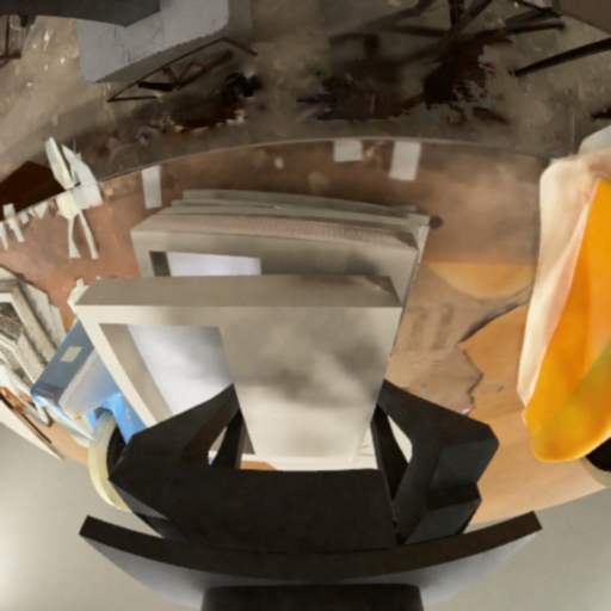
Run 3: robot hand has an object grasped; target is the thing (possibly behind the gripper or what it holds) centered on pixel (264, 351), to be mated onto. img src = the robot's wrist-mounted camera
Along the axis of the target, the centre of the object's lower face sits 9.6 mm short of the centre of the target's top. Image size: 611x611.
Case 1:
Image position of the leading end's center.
(245, 378)

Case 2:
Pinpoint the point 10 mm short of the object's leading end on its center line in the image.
(242, 394)

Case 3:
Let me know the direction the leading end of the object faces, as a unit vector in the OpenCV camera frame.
[0.01, -0.61, 0.79]

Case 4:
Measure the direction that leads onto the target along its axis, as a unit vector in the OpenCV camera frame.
[0.13, -0.59, 0.80]

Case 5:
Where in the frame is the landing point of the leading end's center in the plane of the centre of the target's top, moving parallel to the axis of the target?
(250, 364)

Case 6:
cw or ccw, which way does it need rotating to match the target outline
cw

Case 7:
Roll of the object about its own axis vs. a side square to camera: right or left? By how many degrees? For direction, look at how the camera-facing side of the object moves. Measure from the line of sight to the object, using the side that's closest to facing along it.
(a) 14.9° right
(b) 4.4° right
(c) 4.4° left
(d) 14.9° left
d

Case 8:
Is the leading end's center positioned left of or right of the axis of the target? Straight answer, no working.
left

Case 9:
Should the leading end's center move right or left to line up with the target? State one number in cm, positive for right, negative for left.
0.5

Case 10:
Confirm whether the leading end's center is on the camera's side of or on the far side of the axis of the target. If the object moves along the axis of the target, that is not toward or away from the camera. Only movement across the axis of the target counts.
far side

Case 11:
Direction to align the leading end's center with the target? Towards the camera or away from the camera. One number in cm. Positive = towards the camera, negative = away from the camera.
1.3
